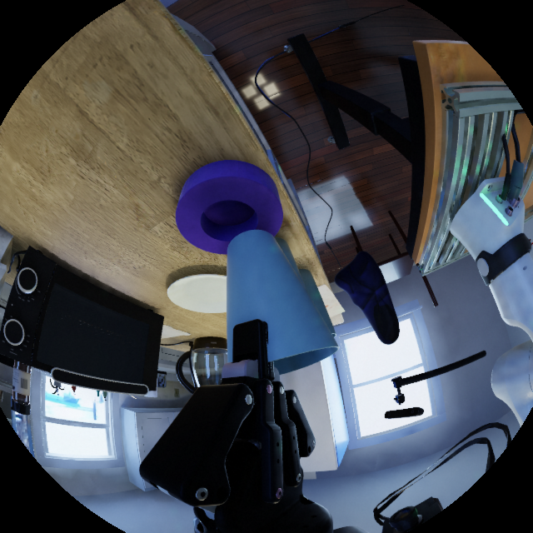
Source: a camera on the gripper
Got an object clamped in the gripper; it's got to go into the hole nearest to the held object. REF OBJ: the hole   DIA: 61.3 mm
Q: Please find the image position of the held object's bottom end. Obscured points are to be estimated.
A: (251, 247)
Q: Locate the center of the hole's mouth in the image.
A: (229, 222)
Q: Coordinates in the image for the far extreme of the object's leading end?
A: (251, 262)
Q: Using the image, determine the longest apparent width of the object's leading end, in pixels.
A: 49 px
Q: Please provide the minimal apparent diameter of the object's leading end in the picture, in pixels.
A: 33 px
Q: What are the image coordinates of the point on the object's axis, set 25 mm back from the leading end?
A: (256, 265)
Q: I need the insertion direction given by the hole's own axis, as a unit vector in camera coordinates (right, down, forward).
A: [-0.11, -0.84, 0.53]
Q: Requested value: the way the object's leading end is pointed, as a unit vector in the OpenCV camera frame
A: [-0.24, -0.77, 0.59]
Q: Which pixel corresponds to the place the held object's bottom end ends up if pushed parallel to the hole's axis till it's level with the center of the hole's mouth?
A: (250, 233)
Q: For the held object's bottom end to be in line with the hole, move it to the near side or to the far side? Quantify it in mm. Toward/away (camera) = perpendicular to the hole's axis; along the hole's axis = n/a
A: near side, 18.6 mm
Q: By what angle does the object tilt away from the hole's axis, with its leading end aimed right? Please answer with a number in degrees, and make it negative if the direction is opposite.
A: -7
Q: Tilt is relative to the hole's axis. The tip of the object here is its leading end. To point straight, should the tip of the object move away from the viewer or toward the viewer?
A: toward
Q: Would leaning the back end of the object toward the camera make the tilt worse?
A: Yes
